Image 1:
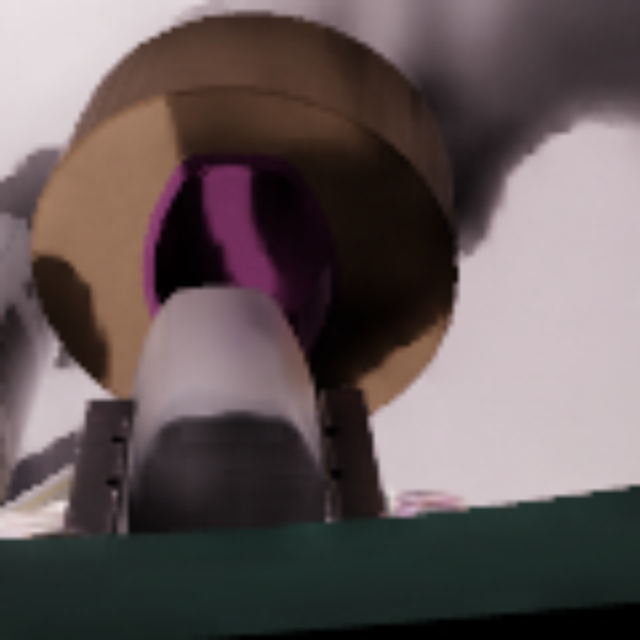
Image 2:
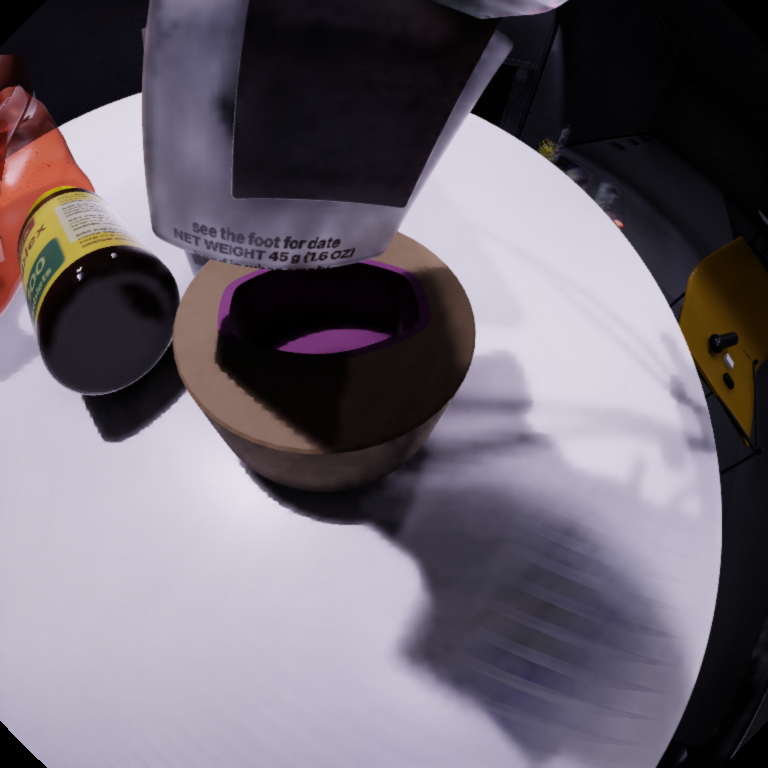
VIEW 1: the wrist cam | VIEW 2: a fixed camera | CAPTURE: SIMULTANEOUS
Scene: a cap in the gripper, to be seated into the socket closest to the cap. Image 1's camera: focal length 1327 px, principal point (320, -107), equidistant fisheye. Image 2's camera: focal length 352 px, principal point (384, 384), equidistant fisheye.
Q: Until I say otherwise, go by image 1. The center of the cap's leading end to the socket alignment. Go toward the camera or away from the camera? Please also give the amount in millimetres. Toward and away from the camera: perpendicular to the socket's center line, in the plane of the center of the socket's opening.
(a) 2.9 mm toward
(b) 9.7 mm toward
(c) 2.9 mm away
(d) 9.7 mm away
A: b
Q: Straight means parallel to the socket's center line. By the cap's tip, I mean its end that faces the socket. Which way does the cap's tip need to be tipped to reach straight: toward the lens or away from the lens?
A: Toward the lens, by 15°.
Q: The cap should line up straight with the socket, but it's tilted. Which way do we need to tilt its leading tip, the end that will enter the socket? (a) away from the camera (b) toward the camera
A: b
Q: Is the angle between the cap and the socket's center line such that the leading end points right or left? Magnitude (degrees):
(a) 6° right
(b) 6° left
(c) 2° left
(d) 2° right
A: b
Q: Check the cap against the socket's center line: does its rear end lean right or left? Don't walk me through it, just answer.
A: Right
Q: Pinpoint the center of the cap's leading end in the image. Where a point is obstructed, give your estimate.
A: (222, 414)
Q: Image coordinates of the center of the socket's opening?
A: (240, 281)
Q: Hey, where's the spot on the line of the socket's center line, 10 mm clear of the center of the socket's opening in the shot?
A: (234, 313)
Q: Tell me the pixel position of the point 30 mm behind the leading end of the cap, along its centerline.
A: (228, 503)
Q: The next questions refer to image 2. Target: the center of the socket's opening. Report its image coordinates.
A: (323, 300)
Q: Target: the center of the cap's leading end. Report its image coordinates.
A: (273, 211)
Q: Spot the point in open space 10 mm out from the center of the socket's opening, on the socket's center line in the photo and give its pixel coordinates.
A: (323, 270)
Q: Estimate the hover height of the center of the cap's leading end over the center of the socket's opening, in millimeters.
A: 26.2 mm
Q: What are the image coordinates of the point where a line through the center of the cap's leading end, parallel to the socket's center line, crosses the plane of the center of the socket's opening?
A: (284, 302)
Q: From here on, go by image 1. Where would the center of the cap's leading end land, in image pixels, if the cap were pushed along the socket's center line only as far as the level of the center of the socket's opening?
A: (239, 325)
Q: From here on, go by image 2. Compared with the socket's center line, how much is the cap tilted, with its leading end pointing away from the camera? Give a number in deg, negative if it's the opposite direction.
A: 9
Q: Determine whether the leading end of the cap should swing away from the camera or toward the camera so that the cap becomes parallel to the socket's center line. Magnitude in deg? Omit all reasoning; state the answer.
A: Toward, 9°
